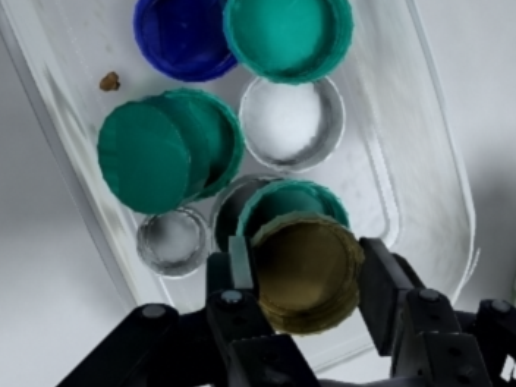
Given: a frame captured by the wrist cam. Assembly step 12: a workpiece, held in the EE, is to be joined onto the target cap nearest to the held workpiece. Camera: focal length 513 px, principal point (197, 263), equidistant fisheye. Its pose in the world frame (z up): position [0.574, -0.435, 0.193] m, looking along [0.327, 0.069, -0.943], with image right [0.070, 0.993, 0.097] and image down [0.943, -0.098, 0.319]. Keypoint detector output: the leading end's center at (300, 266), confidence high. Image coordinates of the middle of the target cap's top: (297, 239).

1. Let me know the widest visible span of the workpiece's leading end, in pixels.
119 px

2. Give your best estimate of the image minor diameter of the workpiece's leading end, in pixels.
108 px

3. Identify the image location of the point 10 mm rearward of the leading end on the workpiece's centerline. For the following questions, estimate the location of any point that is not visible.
(305, 278)

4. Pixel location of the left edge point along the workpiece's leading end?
(241, 265)

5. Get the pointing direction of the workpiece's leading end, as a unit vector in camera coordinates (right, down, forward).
[0.03, -0.37, 0.93]

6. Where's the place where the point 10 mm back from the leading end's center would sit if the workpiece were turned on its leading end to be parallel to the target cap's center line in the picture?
(309, 277)

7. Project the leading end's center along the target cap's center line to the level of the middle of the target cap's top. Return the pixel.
(291, 256)

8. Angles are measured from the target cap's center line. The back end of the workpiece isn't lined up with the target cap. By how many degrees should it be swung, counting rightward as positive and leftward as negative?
+7.1°

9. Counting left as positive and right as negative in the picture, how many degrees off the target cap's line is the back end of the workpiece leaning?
7.1°

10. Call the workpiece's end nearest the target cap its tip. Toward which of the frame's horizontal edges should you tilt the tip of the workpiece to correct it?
Toward the bottom edge

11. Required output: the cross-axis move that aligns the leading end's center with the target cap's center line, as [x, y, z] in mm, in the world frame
[-6.0, 2.3, 0.0]

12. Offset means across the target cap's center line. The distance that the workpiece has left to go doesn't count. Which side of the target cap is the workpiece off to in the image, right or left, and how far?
Left, 1.8 mm

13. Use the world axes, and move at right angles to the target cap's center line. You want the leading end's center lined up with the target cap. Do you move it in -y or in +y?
+y

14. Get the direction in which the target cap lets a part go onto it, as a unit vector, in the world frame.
[0.00, 0.00, -1.00]

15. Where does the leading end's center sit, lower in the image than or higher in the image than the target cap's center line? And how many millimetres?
lower, 6.1 mm

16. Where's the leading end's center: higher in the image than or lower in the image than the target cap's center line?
lower

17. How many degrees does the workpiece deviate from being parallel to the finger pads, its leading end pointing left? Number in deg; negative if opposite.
-0.1

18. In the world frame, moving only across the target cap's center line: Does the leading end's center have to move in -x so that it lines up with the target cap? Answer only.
yes

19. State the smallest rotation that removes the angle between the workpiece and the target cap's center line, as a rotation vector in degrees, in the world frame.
[-7, -2, 0]
